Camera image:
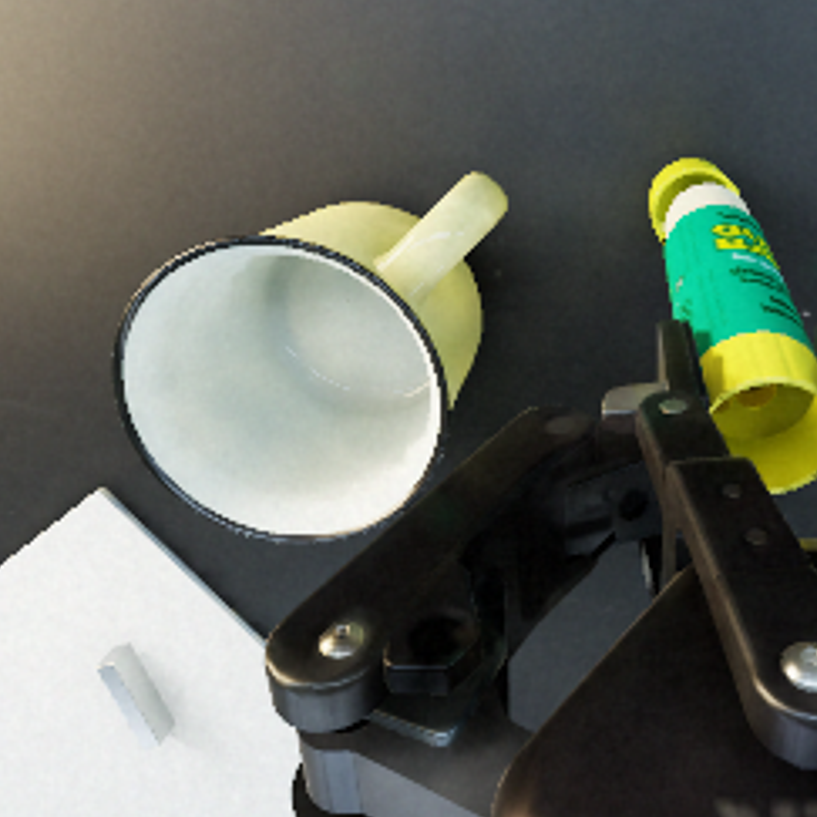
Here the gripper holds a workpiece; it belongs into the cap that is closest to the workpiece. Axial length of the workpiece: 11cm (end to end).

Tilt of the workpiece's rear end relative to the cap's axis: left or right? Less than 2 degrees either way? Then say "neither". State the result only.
neither

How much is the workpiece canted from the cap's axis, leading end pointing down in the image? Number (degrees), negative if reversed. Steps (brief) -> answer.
Leading end at (705, 219)
50 mm back along its center line: (726, 293)
If it were straight, that would be at (724, 255)
The difference has a component of 38.6 px down in the image
At about 3.66 px/mm, that's 38.6 / 3.66 = 10.5 mm
Its rear end leans asin(10.5 / 50) = 12° that way, so its leading end points up in the image
Answer: -12
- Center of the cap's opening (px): (697, 213)
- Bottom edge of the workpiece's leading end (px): (703, 253)
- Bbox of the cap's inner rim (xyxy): [656, 171, 738, 253]

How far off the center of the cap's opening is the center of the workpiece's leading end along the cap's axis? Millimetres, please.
Unclear from nearly end-on: about 0 to 16 mm. A look from the side would help.
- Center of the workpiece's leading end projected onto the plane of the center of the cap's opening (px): (702, 213)
